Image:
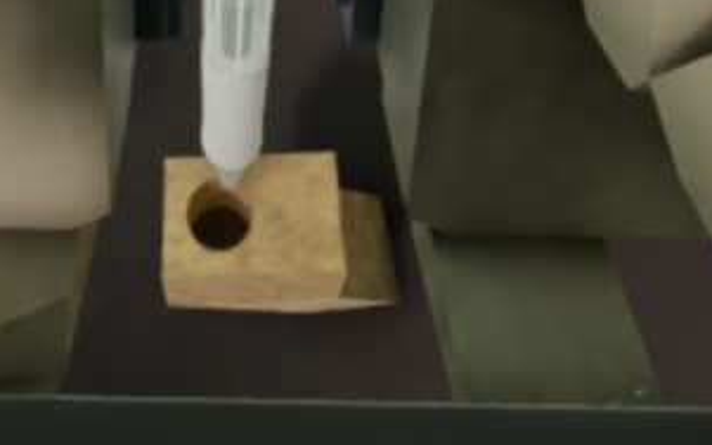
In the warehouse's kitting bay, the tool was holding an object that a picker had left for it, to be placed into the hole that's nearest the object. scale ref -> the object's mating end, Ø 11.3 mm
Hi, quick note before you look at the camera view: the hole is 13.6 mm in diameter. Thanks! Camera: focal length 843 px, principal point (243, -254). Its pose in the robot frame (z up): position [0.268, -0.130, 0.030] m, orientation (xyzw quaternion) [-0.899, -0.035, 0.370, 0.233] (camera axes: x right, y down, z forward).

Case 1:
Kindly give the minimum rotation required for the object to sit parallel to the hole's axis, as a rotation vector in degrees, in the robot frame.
[3, 0, -2]
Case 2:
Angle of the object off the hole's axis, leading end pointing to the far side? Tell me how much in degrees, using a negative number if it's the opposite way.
-3
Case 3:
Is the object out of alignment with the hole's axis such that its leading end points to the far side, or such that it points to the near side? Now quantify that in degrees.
near side, 3°
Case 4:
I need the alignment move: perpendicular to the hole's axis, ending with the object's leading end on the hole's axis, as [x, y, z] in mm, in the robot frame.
[1.2, -6.4, 2.2]
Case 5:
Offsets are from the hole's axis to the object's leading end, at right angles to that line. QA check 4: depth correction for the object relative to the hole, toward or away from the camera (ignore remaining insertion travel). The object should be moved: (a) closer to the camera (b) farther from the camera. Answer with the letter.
a
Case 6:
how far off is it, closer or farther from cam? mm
farther, 6.5 mm
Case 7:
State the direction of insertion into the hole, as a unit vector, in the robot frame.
[-0.56, -0.36, -0.74]
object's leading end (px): (229, 177)
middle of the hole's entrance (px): (219, 213)
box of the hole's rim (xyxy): [186, 178, 252, 250]
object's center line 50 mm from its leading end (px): (235, 59)
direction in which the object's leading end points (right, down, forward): [-0.03, 0.75, 0.67]
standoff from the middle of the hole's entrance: 1.0 mm
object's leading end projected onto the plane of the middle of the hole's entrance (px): (229, 179)
